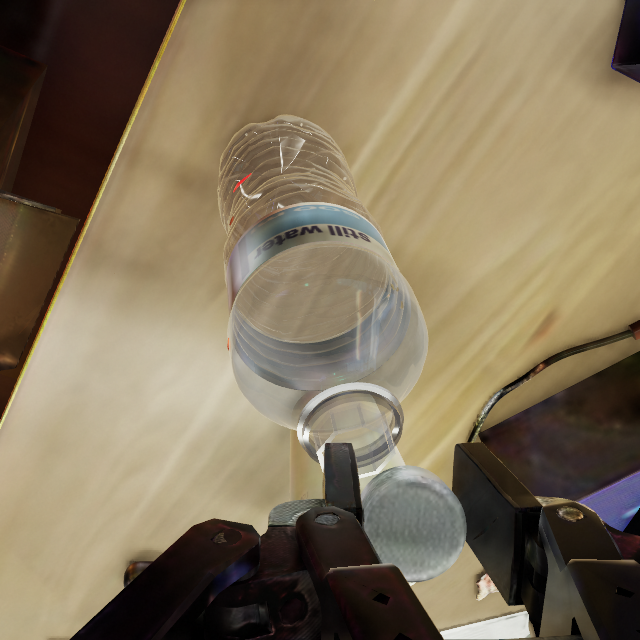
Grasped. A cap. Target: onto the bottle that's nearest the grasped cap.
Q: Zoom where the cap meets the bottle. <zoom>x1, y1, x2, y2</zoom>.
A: <zoom>270, 380, 500, 610</zoom>
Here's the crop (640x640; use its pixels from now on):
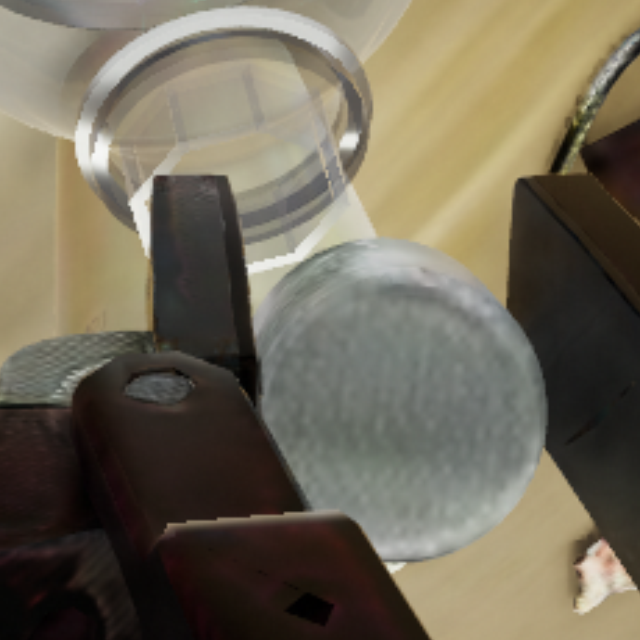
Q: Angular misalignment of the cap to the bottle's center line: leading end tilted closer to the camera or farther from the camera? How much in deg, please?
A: Farther, 29 deg
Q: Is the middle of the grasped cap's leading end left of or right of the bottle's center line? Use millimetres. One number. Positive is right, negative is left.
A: 7.8
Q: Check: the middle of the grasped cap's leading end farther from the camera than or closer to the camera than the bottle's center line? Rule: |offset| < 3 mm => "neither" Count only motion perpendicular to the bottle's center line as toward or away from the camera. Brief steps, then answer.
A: Leading end at (378, 377), bottle at (241, 204)
Gap along the axis ≈ 14.8 mm
Pushed straight on, it lands at (340, 253)
Its miss has a component of 73.8 px farther from the camera
Scale that way ≈ 7.0 px/mm
Offset = 73.8 / 7.0 = 10.5 mm
=> Farther
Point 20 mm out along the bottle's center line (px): (285, 378)
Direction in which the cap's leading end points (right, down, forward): [-0.08, -0.11, 0.99]
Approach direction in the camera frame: [-0.14, -0.58, 0.81]
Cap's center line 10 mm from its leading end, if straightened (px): (407, 472)
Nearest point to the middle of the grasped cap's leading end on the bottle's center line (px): (273, 329)
